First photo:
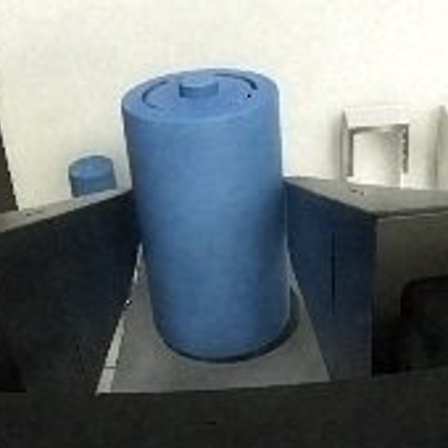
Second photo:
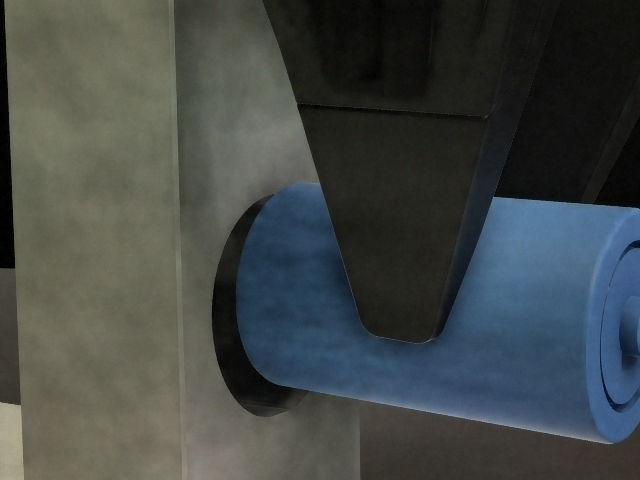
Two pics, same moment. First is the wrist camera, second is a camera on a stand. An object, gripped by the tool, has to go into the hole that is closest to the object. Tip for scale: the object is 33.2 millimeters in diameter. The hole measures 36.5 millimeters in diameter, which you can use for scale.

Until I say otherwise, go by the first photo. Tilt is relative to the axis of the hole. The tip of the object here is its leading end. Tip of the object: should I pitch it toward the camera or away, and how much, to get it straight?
Away, 3°

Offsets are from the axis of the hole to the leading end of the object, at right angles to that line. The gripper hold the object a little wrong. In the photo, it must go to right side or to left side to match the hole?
Right side

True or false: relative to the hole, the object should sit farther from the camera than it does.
True

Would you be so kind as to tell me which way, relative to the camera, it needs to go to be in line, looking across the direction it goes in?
Away from the camera
